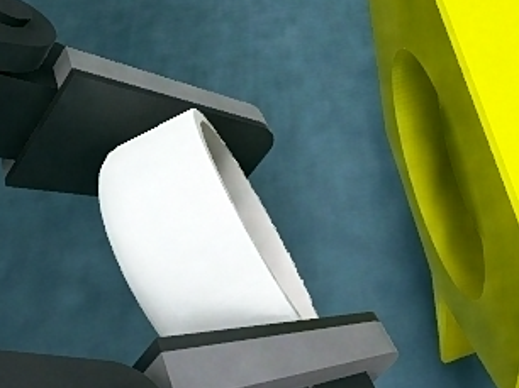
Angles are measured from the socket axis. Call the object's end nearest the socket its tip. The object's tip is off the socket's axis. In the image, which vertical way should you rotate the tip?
Down
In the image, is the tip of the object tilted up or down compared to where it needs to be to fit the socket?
up
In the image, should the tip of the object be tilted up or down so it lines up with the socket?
down
